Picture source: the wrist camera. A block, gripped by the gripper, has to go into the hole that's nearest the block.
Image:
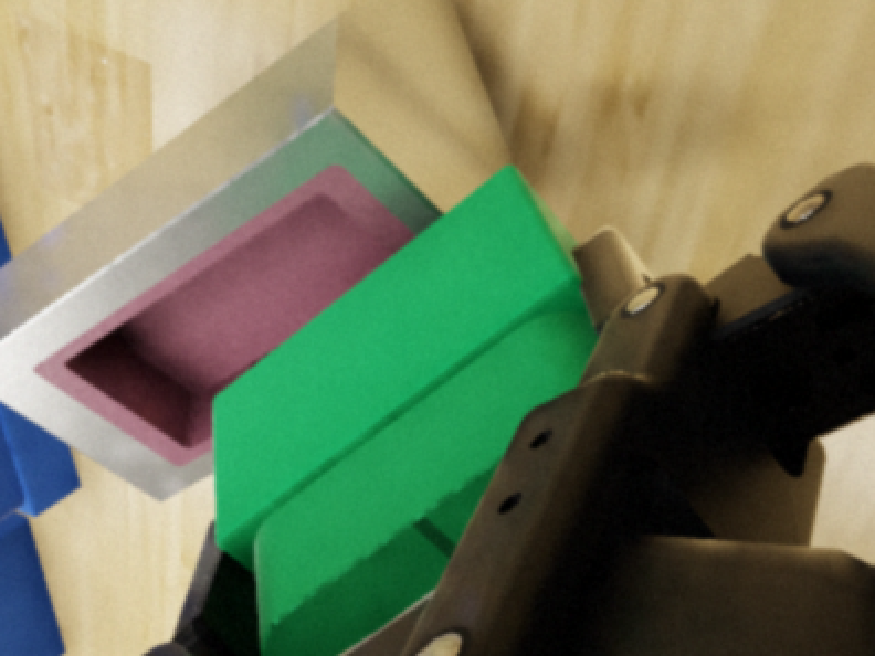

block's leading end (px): [414, 347]
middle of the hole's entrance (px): [248, 334]
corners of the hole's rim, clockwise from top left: [61, 364], [321, 190], [444, 302], [188, 450]
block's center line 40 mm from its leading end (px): [457, 492]
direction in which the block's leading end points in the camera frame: [-0.13, -0.52, 0.84]
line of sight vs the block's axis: 32°
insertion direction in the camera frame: [0.00, -0.73, 0.68]
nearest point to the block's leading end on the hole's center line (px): [242, 387]
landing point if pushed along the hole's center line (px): [413, 294]
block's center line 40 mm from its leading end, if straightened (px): [418, 547]
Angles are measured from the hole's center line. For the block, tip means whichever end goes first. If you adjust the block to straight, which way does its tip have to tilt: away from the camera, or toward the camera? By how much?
Toward the camera, 16 degrees
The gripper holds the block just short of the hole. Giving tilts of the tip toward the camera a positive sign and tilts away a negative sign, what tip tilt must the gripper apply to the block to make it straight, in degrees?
+16°
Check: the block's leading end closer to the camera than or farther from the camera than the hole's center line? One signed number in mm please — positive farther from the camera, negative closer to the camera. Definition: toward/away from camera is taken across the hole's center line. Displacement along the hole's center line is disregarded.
-12
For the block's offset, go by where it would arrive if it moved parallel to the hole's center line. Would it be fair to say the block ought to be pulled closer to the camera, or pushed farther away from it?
pushed
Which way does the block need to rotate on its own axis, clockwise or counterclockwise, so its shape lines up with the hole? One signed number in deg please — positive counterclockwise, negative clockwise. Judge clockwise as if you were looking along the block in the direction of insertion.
1
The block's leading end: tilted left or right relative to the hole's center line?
left
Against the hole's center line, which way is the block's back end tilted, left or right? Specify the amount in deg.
right, 7°
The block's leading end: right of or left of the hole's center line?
right
